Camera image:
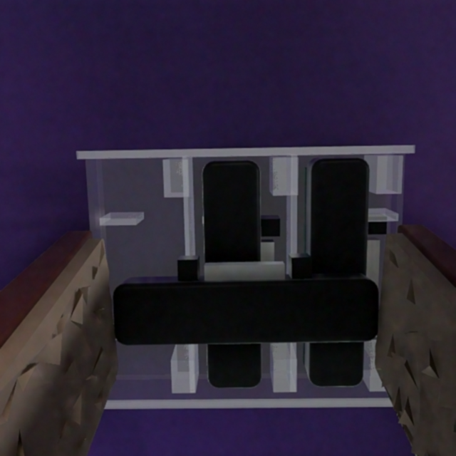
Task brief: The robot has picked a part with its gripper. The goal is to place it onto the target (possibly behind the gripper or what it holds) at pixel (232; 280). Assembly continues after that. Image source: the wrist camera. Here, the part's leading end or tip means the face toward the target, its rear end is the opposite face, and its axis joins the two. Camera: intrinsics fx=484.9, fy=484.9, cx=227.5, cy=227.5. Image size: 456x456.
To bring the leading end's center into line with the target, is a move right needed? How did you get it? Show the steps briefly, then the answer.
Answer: Leading end at (244, 292), target at (232, 280)
Gap along the axis ≈ 2.5 mm
Pushed straight on, it lands at (244, 288)
Its miss has a component of 11.1 px right
Scale that way ≈ 6.0 px/mm
Offset = 11.1 / 6.0 = 1.8 mm
Answer: No
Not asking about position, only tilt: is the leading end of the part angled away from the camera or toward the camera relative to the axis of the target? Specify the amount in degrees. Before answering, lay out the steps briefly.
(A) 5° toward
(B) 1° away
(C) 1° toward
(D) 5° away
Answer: Leading end at (244, 292)
10 mm back along its center line: (245, 307)
If it were straight, that would be at (245, 314)
The difference has a component of 6.1 px toward the camera
At about 6.77 px/mm, that's 6.1 / 6.77 = 0.9 mm
Its rear end leans asin(0.9 / 10) = 5° that way, so its leading end points away from the camera
Answer: D
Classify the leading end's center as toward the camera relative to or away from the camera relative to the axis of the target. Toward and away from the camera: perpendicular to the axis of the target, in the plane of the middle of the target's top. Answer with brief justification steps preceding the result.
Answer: Leading end at (244, 292), target at (232, 280)
Gap along the axis ≈ 2.5 mm
Pushed straight on, it lands at (244, 288)
Its miss has a component of 8.1 px away from the camera
Scale that way ≈ 5.79 px/mm
Offset = 8.1 / 5.79 = 1.4 mm
Answer: Away
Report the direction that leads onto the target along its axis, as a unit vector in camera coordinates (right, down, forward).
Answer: [0.02, -0.17, 0.99]
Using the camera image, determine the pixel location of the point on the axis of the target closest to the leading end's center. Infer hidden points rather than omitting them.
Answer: (232, 284)
